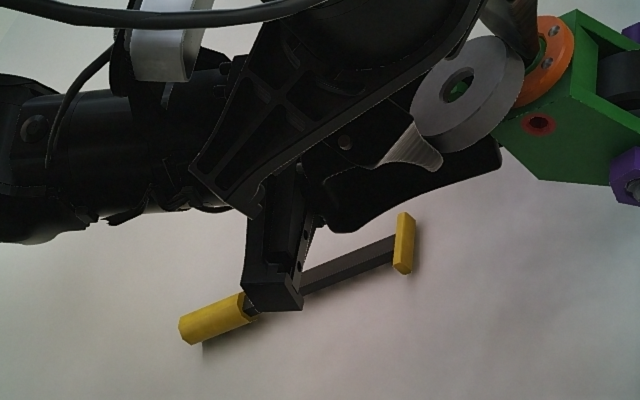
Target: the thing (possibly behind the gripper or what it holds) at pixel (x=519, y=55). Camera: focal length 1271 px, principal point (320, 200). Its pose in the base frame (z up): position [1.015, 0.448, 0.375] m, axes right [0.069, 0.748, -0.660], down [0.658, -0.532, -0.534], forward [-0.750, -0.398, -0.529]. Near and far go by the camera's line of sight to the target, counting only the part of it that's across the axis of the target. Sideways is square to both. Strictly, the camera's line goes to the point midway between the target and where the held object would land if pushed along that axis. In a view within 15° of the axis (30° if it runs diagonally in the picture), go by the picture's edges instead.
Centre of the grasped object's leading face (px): (474, 102)
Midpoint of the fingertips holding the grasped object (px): (464, 94)
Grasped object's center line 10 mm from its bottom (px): (457, 85)
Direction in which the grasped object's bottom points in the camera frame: [0.69, 0.56, 0.47]
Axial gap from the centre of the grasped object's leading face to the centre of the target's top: 4.4 mm
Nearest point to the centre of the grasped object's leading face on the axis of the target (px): (512, 48)
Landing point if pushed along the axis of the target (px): (481, 108)
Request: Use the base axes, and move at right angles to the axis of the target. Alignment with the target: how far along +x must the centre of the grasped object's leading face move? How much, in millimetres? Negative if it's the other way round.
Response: -14.0
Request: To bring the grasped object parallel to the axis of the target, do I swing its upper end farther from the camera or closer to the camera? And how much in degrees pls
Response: 4.1° closer
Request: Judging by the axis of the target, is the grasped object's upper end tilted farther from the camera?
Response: Yes
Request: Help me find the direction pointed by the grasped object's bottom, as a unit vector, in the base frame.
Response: [0.06, 0.03, -1.00]
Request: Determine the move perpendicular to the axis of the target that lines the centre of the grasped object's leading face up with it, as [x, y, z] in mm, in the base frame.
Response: [-14.0, 20.6, 0.0]
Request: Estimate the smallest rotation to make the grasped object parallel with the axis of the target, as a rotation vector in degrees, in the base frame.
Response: [-2, 4, 0]
